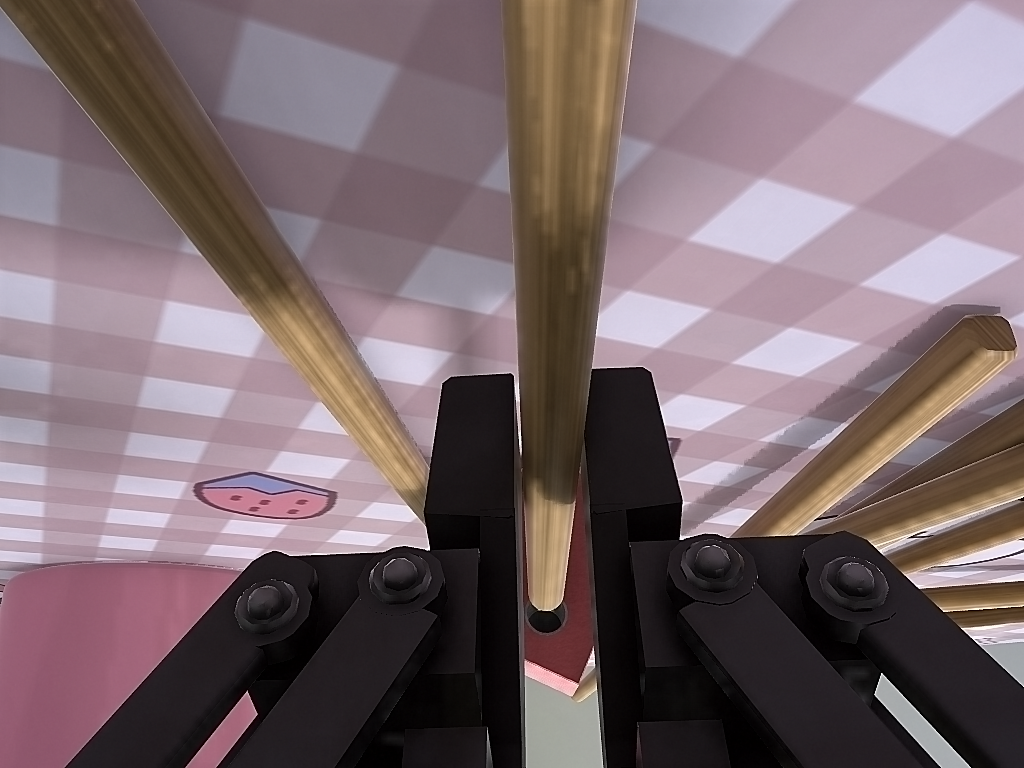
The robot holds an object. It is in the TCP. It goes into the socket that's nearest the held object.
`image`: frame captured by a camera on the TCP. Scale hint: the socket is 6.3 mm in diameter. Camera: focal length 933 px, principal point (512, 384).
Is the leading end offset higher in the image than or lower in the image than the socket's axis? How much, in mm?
0 mm
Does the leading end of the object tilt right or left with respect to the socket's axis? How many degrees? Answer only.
right, 1 degree
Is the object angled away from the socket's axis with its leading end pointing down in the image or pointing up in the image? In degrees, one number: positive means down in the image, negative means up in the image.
5
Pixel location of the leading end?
(545, 596)
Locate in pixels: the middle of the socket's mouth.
(546, 613)
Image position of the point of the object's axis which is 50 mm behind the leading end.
(551, 464)
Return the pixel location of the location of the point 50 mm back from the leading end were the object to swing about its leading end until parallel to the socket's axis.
(557, 503)
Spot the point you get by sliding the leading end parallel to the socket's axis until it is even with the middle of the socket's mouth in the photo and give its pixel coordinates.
(543, 615)
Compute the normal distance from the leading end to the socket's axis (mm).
1 mm
